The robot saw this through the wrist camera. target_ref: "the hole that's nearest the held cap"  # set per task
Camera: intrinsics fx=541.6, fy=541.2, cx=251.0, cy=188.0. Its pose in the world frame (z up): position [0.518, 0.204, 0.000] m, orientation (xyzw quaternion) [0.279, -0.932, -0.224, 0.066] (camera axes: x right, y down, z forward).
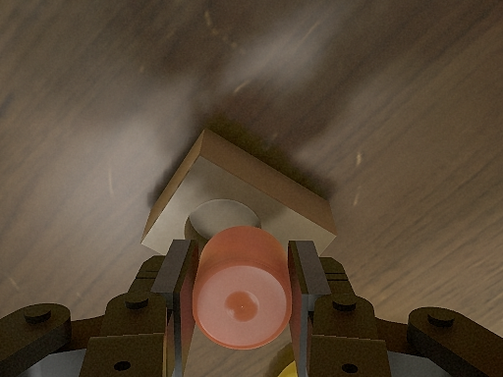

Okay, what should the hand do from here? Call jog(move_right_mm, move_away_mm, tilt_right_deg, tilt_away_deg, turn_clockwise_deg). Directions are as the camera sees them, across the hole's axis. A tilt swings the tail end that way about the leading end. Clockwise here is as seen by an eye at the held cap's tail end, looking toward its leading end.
jog(-7.5, 6.9, 1, 11, 0)
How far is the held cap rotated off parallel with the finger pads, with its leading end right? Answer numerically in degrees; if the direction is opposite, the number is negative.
0
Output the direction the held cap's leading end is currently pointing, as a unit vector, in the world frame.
[-0.11, 0.16, -0.98]
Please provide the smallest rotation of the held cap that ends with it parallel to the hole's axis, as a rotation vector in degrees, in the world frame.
[-9, -7, 0]
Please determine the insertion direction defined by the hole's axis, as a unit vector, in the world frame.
[0.00, 0.00, -1.00]
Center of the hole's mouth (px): [223, 233]
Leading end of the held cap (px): [243, 267]
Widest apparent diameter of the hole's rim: 78 px
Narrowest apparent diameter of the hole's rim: 66 px
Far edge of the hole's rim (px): [221, 265]
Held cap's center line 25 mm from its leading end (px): [241, 306]
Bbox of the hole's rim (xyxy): [184, 199, 262, 265]
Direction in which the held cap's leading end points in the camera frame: [0.01, -0.27, 0.96]
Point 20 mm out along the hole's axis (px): [220, 265]
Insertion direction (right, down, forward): [0.00, -0.45, 0.89]
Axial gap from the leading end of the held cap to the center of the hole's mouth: 30.0 mm
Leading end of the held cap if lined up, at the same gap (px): [218, 284]
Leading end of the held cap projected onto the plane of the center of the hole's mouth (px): [245, 218]
